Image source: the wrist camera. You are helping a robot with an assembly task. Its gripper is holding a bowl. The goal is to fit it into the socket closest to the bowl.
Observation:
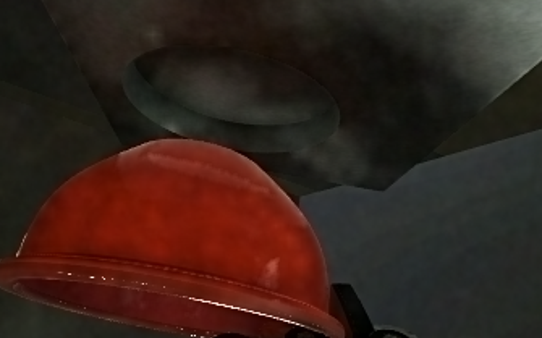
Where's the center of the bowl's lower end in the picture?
(199, 170)
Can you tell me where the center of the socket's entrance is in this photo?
(229, 109)
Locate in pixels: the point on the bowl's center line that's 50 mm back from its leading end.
(172, 309)
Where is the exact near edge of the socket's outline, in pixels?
(244, 50)
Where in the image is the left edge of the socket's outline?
(122, 86)
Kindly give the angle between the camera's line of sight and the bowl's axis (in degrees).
66.3°
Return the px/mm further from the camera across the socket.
1.2
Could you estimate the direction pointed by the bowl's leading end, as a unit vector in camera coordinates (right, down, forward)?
[0.16, -0.93, 0.33]
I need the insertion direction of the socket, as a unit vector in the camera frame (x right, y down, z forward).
[0.18, -0.96, 0.23]
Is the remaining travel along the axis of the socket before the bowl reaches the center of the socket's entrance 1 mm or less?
No
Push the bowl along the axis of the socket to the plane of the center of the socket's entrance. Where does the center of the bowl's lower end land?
(213, 107)
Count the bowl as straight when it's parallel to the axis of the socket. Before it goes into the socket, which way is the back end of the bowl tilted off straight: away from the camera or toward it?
The back end is tilted 6.0° toward the camera.
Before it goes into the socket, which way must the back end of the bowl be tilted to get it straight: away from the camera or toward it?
The back end must be tilted 6.0° away from the camera.
